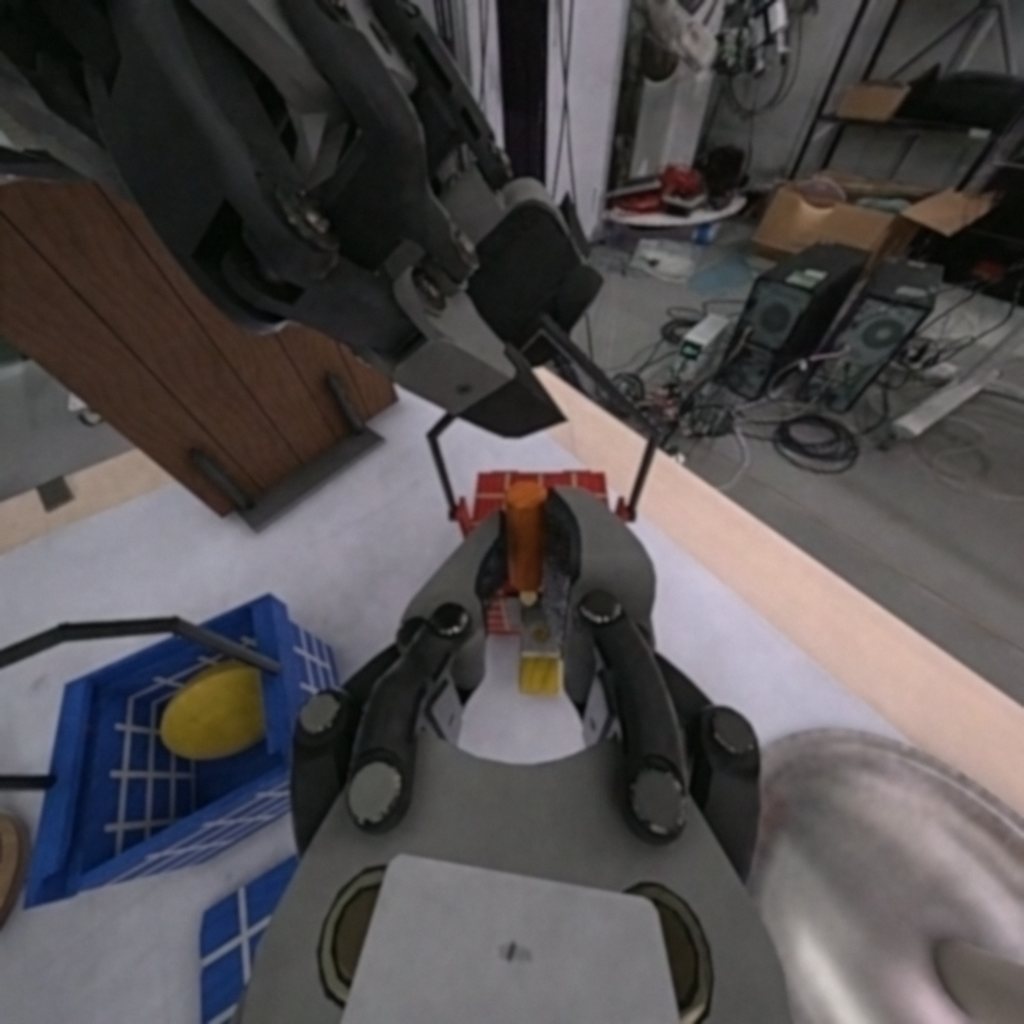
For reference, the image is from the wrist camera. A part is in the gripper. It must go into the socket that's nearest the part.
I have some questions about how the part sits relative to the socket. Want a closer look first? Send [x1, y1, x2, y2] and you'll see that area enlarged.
[460, 530, 590, 660]
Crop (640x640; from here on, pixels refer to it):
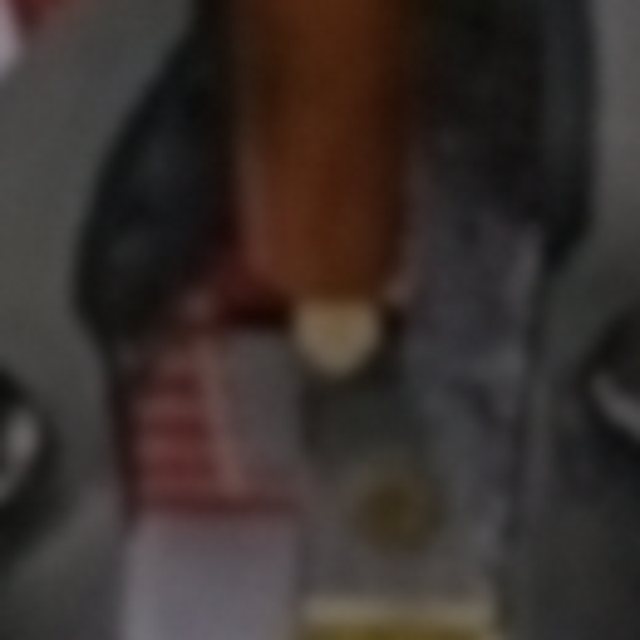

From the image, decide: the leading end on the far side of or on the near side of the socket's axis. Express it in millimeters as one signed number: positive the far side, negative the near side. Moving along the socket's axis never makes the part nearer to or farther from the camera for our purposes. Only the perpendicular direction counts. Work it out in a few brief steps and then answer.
Leading end at (337, 353), socket at (393, 503)
Gap along the axis ≈ 19.6 mm
Pushed straight in, it lands at (341, 436)
Its miss has a component of 67.1 px to the far side
Scale that way ≈ 10.7 px/mm
Offset = 67.1 / 10.7 = 6.3 mm
=> +6.3

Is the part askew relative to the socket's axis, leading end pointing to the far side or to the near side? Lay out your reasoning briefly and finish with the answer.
Leading end at (337, 353)
30 mm back along its center line: (330, 119)
If it were straight, that would be at (328, 188)
The difference has a component of 72.8 px to the far side
At about 12.2 px/mm, that's 72.8 / 12.2 = 6.0 mm
Its rear end leans asin(6.0 / 30) = 12° that way, so its leading end points to the near side
=> near side
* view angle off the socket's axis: 18°
